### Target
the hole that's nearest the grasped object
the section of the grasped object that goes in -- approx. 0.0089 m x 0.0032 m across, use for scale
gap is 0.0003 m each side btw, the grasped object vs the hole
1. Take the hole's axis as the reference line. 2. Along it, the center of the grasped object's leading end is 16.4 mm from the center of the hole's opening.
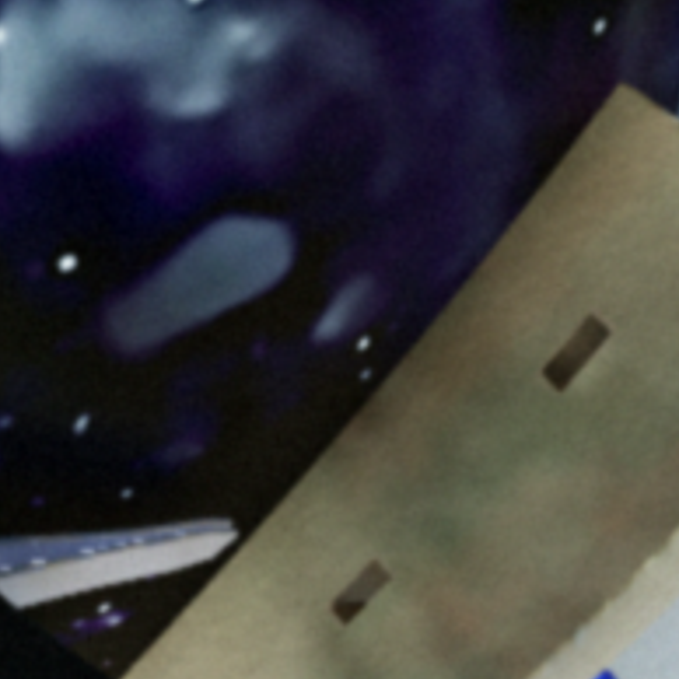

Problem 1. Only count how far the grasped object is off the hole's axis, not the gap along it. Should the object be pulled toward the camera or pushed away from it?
pulled
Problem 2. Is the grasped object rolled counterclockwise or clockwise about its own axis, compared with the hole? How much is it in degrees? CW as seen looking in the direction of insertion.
Clockwise, 8°
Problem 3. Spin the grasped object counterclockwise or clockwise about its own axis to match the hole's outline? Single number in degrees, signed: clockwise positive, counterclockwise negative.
-8
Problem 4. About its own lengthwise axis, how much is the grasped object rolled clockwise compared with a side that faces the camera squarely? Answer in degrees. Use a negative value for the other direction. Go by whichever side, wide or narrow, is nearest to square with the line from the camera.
-25
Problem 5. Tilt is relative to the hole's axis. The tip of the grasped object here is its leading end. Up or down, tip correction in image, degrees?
Down 9°
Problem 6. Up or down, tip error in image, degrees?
Up 9°
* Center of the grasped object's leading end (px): [220, 538]
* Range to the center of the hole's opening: 12.9 cm
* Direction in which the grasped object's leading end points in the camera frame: [0.67, 0.06, 0.74]
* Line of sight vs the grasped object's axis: 40°
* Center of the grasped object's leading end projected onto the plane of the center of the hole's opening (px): [298, 542]
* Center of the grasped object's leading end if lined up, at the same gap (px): [284, 595]
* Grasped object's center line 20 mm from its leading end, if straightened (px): [101, 531]
